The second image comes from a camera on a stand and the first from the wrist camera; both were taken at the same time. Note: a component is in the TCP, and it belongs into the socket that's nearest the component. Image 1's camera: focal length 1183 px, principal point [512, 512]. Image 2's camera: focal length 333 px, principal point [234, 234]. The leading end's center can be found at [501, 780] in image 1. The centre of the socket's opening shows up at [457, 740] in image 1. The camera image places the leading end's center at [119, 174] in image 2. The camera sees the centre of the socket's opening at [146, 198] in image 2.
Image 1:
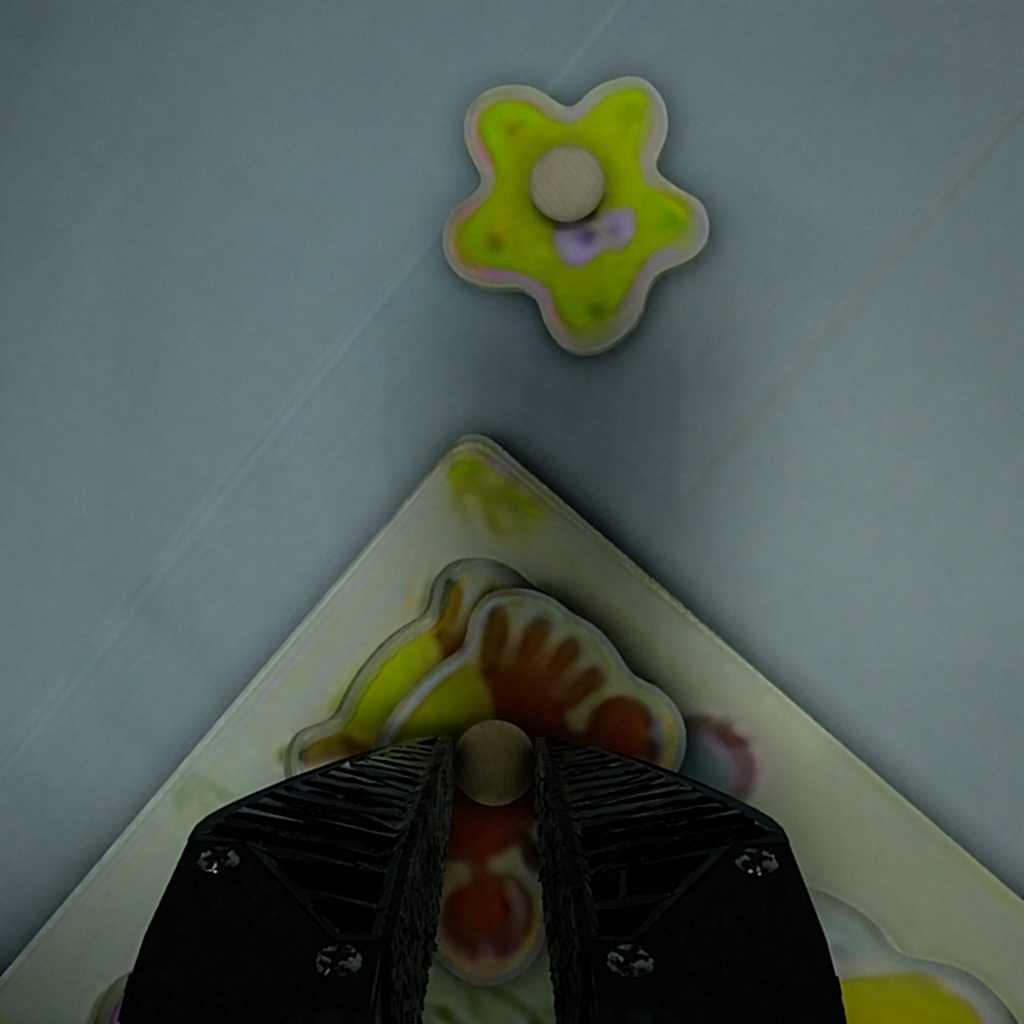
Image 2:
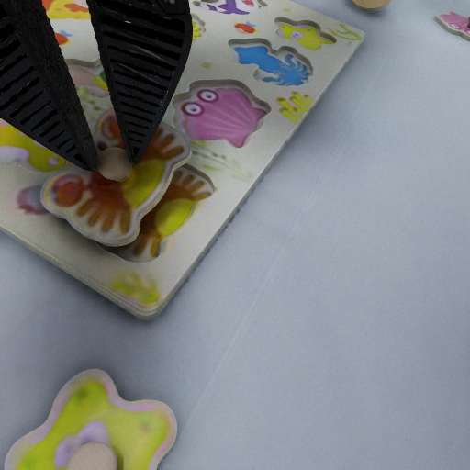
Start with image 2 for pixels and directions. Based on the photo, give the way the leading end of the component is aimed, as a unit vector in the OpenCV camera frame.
[-0.04, 0.33, 0.94]

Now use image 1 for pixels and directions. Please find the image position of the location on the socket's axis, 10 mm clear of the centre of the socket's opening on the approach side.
[445, 749]

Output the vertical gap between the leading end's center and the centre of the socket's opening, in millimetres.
11 mm

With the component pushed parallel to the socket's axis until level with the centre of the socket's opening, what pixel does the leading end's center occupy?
[512, 768]

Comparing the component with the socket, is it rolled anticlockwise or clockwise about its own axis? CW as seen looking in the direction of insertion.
Anticlockwise

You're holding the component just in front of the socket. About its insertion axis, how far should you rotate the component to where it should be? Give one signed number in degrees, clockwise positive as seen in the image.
+4.2°

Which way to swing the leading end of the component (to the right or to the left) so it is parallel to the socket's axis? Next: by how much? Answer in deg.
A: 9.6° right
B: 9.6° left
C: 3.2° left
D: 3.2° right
A

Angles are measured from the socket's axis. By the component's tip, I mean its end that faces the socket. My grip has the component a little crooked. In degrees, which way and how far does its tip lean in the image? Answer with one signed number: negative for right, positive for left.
9.6°

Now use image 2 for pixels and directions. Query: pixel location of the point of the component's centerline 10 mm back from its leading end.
[112, 161]

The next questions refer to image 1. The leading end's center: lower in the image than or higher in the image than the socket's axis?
Lower

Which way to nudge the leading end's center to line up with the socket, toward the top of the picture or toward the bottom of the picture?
Up

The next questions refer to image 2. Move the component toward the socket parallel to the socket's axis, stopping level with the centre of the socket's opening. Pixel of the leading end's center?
[122, 191]

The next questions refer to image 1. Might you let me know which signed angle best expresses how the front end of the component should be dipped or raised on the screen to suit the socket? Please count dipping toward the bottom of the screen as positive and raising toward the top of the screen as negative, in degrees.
-12.9°

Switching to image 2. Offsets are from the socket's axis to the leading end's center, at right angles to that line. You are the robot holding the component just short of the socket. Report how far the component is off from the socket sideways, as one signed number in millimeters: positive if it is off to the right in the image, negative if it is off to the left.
-10 mm

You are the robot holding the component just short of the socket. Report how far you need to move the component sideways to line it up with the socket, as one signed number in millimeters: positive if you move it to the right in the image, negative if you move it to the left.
+10 mm
